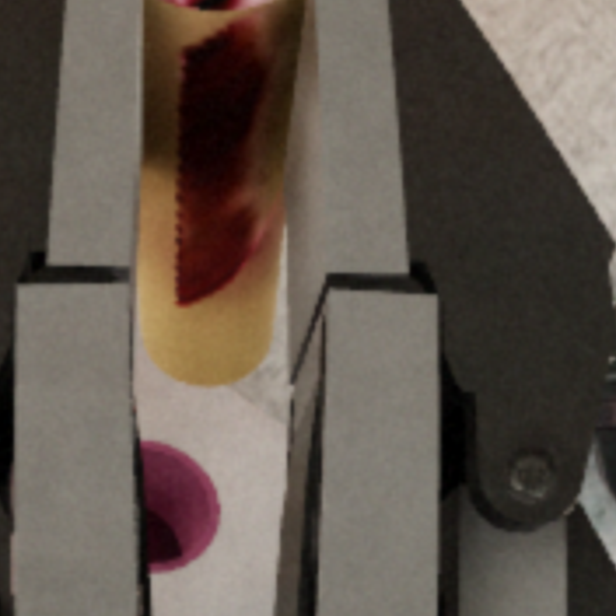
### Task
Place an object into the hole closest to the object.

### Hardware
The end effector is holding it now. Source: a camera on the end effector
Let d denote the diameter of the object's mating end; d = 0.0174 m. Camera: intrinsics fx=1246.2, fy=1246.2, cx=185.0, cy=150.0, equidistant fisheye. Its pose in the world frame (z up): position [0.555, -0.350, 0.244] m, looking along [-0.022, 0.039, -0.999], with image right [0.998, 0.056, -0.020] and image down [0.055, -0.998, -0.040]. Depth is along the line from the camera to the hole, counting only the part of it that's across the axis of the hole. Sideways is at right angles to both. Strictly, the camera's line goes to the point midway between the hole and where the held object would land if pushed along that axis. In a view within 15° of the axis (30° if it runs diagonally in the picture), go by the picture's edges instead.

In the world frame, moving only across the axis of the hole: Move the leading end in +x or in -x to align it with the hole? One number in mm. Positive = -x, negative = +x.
0

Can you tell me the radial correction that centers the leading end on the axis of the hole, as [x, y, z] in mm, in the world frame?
[0.4, -6.0, 5.2]

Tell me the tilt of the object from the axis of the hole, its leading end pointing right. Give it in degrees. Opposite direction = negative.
10.5

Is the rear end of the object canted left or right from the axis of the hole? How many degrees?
10.5° left

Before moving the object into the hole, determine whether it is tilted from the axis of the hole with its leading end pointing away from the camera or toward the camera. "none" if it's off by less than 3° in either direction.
Away

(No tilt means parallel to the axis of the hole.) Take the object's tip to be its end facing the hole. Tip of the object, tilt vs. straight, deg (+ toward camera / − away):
-10.2°

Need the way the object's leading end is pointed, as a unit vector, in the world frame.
[0.01, -0.58, -0.82]

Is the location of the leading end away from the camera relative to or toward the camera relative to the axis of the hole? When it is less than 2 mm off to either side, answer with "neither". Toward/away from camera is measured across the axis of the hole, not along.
Away

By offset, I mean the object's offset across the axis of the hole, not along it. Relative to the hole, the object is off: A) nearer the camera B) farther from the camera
B

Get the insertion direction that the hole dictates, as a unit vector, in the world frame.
[-0.21, -0.65, -0.73]

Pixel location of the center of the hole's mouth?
(148, 504)

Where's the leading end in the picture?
(207, 329)

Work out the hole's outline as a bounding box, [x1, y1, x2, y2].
[85, 448, 210, 563]

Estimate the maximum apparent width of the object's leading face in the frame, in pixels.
133

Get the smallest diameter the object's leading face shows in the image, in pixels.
115

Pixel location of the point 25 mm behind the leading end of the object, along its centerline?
(210, 220)

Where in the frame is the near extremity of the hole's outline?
(124, 556)

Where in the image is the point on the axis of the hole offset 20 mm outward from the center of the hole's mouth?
(179, 440)

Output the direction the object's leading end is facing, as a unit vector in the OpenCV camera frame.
[0.00, 0.61, 0.79]

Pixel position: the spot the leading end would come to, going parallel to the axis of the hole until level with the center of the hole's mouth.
(149, 458)

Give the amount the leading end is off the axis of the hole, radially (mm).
8
